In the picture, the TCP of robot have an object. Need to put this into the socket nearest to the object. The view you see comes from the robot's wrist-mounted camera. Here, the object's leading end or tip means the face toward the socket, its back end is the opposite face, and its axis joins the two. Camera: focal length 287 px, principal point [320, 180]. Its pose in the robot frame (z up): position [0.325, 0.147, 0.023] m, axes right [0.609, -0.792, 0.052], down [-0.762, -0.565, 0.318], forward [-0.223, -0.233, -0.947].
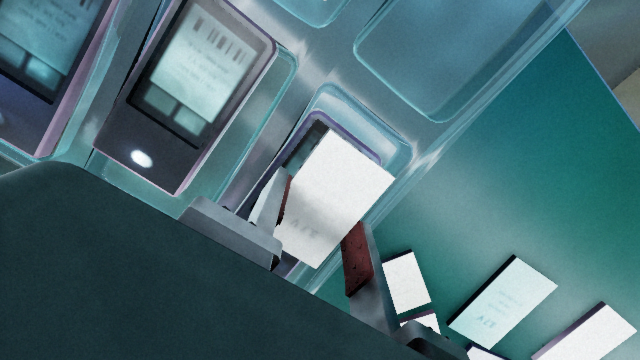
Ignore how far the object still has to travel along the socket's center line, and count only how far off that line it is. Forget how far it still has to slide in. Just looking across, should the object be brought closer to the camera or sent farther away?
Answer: closer
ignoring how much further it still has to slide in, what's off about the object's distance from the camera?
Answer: it's too far
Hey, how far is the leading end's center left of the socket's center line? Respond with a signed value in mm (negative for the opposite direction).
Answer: -5
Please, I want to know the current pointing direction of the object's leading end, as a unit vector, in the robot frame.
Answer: [0.03, 0.03, -1.00]
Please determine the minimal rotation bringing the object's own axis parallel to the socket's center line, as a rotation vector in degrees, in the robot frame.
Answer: [-2, 2, 0]
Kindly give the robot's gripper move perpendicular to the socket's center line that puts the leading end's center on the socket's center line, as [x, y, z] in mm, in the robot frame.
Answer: [-2.5, 4.6, 0.0]
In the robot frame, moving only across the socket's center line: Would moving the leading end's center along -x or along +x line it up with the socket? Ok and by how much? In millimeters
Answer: 3 mm -x
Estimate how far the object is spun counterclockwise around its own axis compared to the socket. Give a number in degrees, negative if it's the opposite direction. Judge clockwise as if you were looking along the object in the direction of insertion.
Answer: 0.8
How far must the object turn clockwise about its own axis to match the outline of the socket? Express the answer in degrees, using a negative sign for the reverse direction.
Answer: 0.8
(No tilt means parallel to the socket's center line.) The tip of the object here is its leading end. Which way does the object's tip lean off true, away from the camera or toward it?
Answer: Toward
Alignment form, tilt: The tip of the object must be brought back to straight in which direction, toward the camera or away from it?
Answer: The tip must be brought back 2.7° away from the camera.
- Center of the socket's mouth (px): [311, 187]
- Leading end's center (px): [321, 202]
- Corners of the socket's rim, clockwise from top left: [317, 117], [376, 163], [305, 247], [247, 210]
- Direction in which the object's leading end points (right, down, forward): [-0.06, -0.36, 0.93]
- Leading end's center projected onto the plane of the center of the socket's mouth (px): [319, 188]
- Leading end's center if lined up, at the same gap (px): [312, 201]
